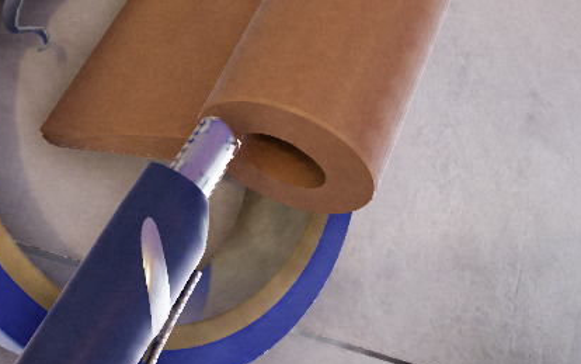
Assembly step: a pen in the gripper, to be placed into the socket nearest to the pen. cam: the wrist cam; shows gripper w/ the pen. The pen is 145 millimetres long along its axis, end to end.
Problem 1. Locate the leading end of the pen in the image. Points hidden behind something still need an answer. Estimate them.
(225, 125)
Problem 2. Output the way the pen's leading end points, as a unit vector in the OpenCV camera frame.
[0.53, -0.80, 0.29]
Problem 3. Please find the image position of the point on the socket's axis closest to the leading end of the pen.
(275, 173)
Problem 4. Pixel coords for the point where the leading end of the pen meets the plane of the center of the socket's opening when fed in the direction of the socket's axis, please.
(231, 114)
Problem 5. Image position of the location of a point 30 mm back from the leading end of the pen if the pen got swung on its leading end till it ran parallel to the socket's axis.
(114, 334)
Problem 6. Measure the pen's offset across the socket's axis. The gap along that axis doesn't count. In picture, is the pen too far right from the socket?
No
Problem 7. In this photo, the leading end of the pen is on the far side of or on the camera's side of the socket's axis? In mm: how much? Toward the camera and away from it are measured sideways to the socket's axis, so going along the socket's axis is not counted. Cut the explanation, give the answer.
camera's side, 5.9 mm
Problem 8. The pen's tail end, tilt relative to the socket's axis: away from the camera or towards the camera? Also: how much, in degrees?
away, 6.6°
